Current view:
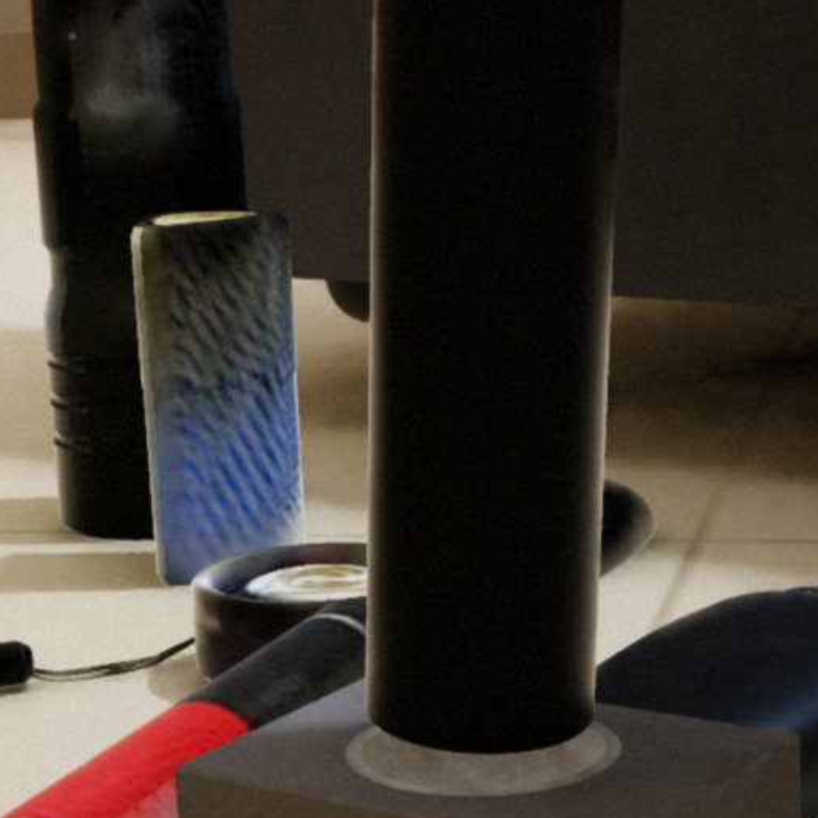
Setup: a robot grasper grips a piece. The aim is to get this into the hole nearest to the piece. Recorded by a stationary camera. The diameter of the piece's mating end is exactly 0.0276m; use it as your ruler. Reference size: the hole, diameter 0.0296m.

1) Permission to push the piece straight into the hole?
Not yet. Tilt the piece's upper end 3.5° left and 2.6° away from the camera, pivoting on its bottom. Then guide it straight in.
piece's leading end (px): (479, 713)
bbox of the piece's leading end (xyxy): [365, 674, 593, 755]
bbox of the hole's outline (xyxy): [360, 710, 605, 790]
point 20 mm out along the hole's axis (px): (476, 589)
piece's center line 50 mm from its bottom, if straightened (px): (462, 304)
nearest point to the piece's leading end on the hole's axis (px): (481, 714)
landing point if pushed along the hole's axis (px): (480, 747)
